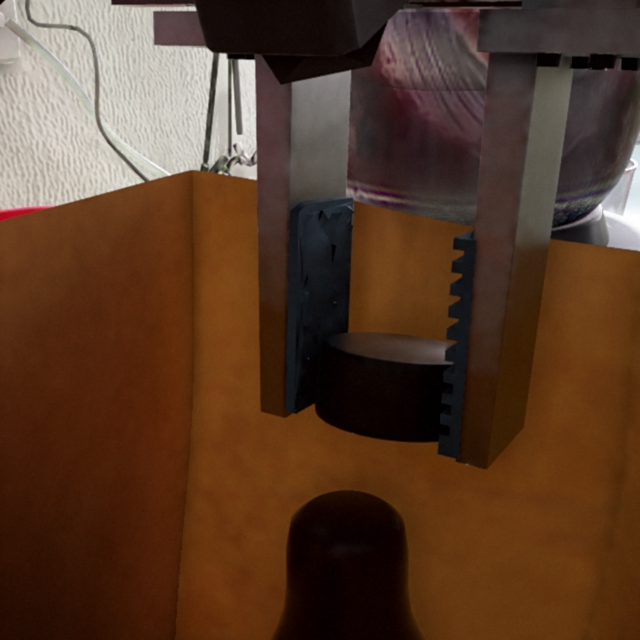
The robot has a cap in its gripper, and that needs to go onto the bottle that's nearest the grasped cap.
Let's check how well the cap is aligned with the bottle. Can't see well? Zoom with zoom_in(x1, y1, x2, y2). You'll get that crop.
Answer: zoom_in(190, 250, 580, 640)
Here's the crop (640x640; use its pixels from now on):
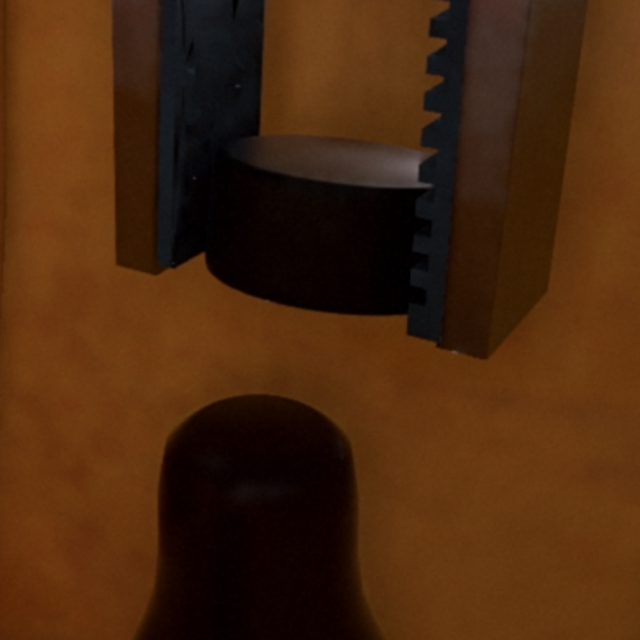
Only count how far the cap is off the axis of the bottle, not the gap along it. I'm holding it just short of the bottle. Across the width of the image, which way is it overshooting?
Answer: To the right.
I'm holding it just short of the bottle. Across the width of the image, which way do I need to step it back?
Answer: To the left.
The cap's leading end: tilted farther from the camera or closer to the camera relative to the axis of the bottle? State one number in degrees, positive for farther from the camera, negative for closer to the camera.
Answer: -12
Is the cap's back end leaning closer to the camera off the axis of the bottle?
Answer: No
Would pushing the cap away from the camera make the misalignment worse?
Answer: No
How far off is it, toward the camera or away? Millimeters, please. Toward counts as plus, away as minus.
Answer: +4 mm
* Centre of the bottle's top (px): [257, 431]
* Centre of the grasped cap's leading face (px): [331, 276]
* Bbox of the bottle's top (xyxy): [178, 387, 337, 479]
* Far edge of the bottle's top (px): [259, 387]
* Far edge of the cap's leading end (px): [325, 244]
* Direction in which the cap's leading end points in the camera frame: [-0.09, 0.98, 0.17]
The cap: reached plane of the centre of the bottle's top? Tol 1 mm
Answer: No
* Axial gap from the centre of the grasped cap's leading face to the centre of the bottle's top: 25 mm
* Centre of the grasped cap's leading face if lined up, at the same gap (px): [256, 261]
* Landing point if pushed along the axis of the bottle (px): [328, 449]
